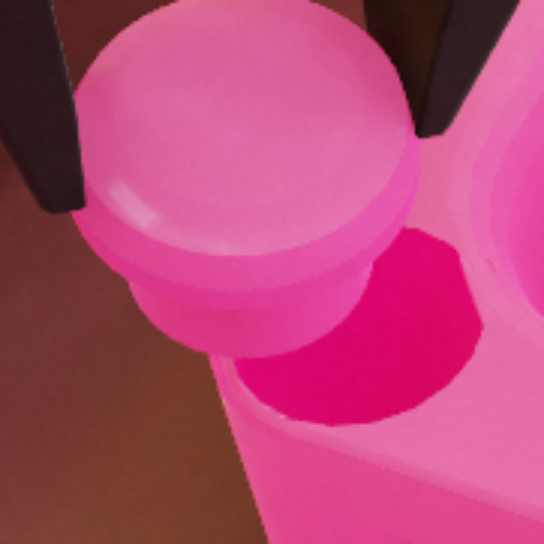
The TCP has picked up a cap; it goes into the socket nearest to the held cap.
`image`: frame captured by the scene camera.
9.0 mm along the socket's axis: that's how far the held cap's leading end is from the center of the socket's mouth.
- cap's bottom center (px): (249, 251)
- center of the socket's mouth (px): (358, 320)
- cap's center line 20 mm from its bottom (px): (241, 116)
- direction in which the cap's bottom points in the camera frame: [-0.08, 0.60, 0.80]
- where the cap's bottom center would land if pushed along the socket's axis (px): (268, 315)
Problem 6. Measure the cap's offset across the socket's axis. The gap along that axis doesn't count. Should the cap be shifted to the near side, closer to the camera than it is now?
Yes
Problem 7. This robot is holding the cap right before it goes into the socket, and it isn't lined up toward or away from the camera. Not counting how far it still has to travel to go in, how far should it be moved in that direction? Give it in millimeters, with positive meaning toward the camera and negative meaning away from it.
+3.5 mm
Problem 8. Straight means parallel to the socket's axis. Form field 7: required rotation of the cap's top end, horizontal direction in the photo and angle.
Left, 7°
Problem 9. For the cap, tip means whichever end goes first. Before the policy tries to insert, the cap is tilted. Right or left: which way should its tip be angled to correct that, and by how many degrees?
Right, 7 degrees
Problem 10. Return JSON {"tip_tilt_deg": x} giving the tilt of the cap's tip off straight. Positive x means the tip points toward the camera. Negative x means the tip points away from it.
{"tip_tilt_deg": -11}
